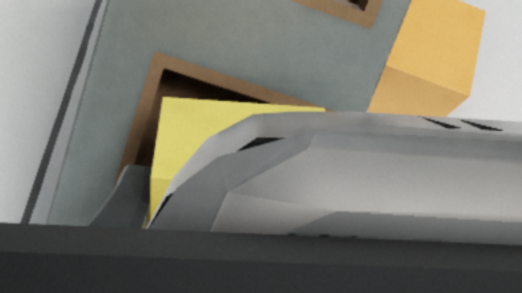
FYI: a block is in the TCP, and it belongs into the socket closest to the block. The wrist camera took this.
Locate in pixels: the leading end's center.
(238, 173)

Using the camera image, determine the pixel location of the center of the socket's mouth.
(218, 169)

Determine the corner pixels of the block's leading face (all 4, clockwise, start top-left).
(162, 96), (324, 107), (306, 242), (158, 235)

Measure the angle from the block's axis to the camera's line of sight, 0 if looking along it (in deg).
29.0°

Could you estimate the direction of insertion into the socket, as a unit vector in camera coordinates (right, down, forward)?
[-0.09, -0.38, 0.92]

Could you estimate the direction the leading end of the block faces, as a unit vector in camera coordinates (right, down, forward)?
[-0.09, -0.51, 0.86]

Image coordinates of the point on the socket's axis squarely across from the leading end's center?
(218, 187)

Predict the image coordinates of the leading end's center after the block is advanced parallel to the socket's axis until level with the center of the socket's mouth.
(237, 156)

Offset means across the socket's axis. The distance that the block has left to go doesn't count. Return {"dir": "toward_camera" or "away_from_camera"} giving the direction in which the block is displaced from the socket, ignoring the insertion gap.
{"dir": "toward_camera"}

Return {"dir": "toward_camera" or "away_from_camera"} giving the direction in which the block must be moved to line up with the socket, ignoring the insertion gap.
{"dir": "away_from_camera"}

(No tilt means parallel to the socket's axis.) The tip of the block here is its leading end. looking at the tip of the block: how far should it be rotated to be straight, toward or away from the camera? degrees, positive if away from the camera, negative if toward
+8.3°

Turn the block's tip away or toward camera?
away

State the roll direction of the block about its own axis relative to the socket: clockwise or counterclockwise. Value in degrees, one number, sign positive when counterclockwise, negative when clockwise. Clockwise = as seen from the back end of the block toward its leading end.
14.4

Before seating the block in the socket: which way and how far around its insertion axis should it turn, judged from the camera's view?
clockwise 14.4°

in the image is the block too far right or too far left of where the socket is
too far right

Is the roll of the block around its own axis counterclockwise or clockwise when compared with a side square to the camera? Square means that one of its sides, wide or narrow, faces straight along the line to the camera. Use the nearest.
clockwise
